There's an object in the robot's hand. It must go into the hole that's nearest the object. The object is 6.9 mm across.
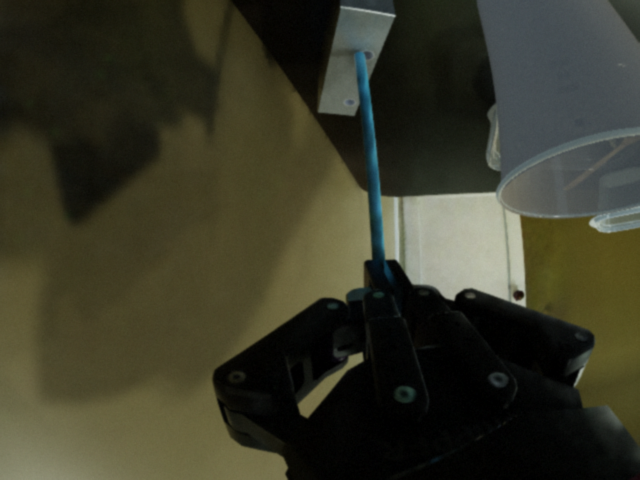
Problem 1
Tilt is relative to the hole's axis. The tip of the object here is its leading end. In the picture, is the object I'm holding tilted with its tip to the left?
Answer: Yes

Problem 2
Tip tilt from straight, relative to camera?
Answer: 5° toward the camera.

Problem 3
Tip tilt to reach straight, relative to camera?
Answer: 5° away from the camera.

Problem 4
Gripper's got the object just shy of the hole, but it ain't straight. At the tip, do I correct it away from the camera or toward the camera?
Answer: Away

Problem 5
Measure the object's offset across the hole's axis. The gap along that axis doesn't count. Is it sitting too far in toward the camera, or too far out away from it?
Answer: Too far in toward the camera

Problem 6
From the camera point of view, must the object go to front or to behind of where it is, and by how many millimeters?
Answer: To behind, 3.0 mm

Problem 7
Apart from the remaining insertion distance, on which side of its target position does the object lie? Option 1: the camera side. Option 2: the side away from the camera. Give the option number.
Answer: 1

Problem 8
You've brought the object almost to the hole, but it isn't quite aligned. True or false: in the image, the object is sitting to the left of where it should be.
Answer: True

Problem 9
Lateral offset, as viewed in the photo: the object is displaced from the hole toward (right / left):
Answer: Left

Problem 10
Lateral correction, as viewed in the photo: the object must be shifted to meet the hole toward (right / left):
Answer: Right
